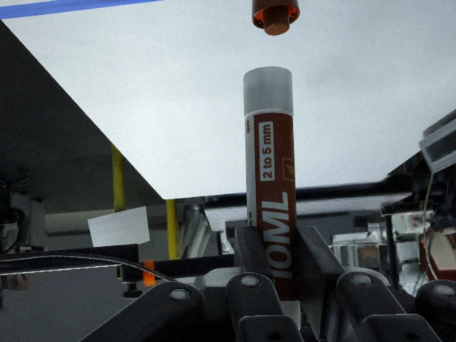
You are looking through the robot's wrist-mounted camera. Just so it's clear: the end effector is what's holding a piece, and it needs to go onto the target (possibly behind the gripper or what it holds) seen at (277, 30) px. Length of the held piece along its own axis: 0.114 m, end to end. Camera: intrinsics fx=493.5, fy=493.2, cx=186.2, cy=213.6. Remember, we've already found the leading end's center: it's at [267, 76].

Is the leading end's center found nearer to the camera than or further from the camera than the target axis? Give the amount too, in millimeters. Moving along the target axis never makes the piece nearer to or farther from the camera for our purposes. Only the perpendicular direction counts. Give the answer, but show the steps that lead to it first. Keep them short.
Leading end at [267, 76], target at [277, 30]
Gap along the axis ≈ 23.7 mm
Pushed straight on, it lands at [261, 16]
Its miss has a component of 16.5 px nearer to the camera
Scale that way ≈ 1.29 px/mm
Offset = 16.5 / 1.29 = 12.8 mm
Final answer: Nearer, 12.8 mm

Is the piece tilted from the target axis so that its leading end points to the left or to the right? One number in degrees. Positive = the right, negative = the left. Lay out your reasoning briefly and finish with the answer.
Leading end at [267, 76]
50 mm back along its center line: [271, 210]
If it were straight, that would be at [280, 210]
The difference has a component of 9.3 px to the left
At about 2.87 px/mm, that's 9.3 / 2.87 = 3.2 mm
Its rear end leans asin(3.2 / 50) = 4° that way, so its leading end points to the right
Final answer: 4

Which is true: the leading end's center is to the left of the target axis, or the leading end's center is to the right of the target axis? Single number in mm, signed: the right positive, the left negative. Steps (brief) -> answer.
Leading end at [267, 76], target at [277, 30]
Gap along the axis ≈ 23.7 mm
Pushed straight on, it lands at [261, 16]
Its miss has a component of 14.4 px to the left
Scale that way ≈ 2.65 px/mm
Offset = 14.4 / 2.65 = 5.4 mm
Final answer: -5.4

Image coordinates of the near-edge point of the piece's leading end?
[265, 66]

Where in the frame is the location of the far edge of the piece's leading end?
[268, 85]

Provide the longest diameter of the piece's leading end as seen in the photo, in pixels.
49 px

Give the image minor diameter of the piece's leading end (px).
19 px

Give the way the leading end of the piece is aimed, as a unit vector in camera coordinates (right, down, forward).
[-0.01, -0.99, 0.13]

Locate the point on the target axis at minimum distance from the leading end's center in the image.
[283, 86]
